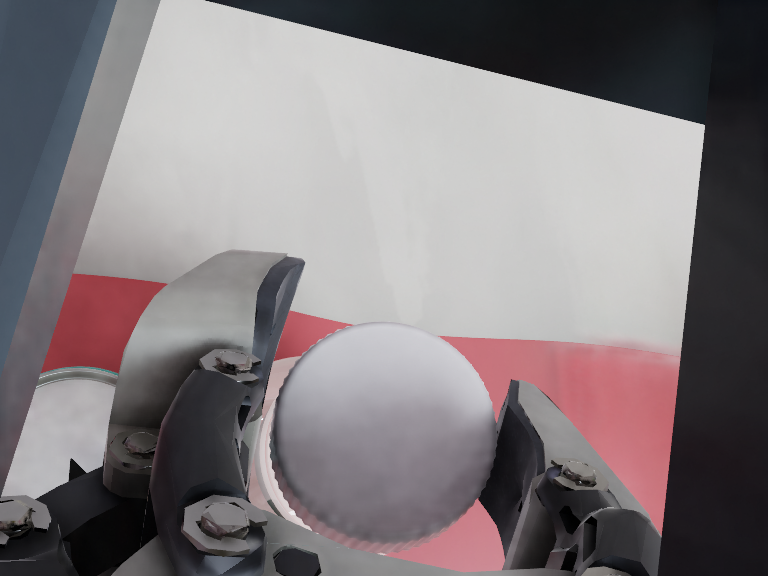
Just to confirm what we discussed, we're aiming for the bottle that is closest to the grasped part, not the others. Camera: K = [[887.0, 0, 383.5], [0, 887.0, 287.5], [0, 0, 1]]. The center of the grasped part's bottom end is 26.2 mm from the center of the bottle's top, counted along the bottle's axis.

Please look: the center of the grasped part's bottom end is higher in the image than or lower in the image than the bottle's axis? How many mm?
0 mm

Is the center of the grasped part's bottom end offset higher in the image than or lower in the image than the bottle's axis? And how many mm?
0 mm

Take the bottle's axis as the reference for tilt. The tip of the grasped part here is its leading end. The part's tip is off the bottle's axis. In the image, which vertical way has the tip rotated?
Down

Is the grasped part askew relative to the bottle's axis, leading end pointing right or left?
right

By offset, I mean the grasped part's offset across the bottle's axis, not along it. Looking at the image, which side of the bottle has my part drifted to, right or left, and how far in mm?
Left, 1 mm

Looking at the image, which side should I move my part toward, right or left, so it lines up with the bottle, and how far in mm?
Right, 1 mm

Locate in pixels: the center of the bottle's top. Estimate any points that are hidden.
(359, 448)

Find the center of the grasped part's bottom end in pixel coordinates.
(378, 442)

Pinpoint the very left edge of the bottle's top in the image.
(265, 448)

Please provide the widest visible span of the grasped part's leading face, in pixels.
218 px

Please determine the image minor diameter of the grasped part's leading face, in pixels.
211 px

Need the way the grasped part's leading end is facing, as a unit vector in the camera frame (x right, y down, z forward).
[-0.13, 0.39, 0.91]

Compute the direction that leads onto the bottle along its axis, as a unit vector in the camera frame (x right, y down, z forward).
[-0.20, 0.22, 0.96]

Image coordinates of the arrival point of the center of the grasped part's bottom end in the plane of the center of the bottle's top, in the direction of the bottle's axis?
(355, 448)
